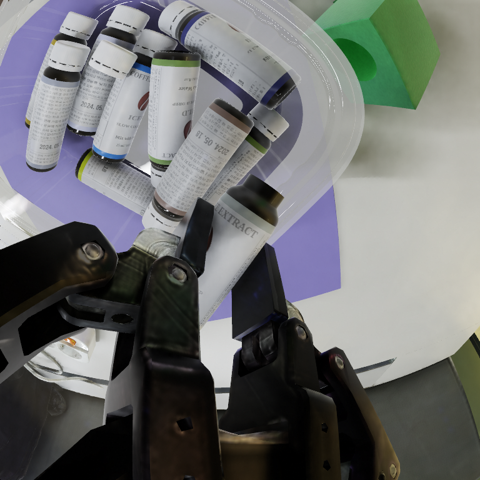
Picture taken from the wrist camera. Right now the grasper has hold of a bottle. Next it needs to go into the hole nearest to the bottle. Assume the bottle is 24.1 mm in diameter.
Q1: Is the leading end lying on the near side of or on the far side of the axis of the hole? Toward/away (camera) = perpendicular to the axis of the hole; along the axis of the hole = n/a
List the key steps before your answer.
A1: Leading end at (267, 185), hole at (350, 60)
Gap along the axis ≈ 70.0 mm
Pushed straight in, it lands at (353, 65)
Its miss has a component of 3.1 px to the far side
Scale that way ≈ 1.32 px/mm
Offset = 3.1 / 1.32 = 2.3 mm
Answer: Far side

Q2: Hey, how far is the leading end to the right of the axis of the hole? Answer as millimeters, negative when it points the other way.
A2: 2.3

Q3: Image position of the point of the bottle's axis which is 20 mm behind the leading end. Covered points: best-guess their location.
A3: (237, 228)

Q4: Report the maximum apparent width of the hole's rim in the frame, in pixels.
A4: 57

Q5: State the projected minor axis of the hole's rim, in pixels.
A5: 33

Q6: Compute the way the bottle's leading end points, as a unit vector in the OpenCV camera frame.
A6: [0.57, -0.80, -0.17]

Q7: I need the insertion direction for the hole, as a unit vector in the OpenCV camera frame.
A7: [0.57, -0.81, -0.15]

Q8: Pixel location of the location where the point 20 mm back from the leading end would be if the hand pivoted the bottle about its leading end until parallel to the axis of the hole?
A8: (236, 228)
